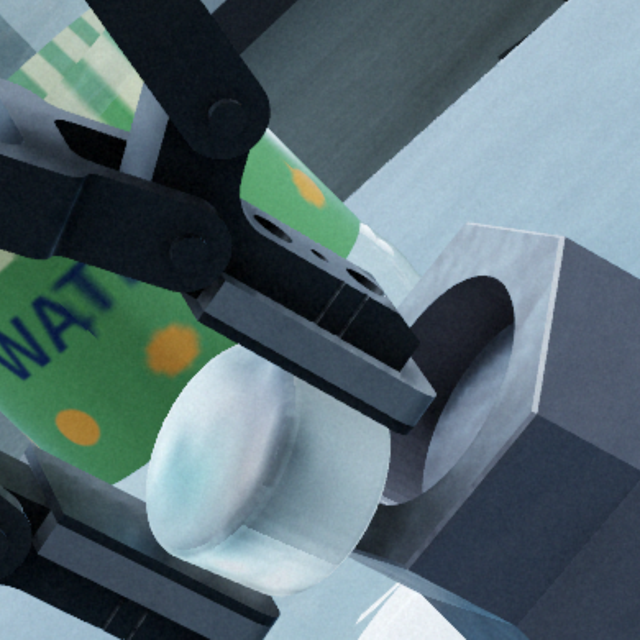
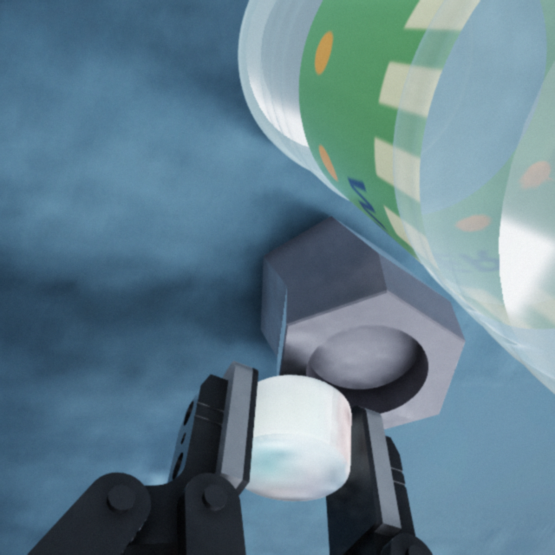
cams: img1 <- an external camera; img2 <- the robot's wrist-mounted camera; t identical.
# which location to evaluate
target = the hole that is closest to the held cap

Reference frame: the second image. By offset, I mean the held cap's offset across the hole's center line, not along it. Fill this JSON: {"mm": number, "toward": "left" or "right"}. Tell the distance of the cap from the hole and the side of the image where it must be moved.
{"mm": 22, "toward": "right"}
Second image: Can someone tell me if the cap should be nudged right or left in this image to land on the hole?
It should be nudged right.
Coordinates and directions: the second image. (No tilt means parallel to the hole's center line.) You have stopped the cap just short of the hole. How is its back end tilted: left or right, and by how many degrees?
Left, 4°
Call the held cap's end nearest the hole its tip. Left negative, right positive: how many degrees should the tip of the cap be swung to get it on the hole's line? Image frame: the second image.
-4°
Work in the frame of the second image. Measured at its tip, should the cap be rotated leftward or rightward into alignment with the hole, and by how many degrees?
Leftward, 4°
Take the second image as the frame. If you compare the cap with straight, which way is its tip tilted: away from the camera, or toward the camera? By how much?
Toward the camera, 7 degrees
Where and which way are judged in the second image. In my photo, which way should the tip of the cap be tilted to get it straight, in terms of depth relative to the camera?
Away from the camera
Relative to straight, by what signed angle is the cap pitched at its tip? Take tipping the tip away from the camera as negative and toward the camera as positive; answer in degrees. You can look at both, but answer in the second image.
+7°
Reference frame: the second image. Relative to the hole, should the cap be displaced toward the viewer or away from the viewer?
Toward the viewer
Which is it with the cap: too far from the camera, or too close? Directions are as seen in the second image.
Too far from the camera, 1 mm.
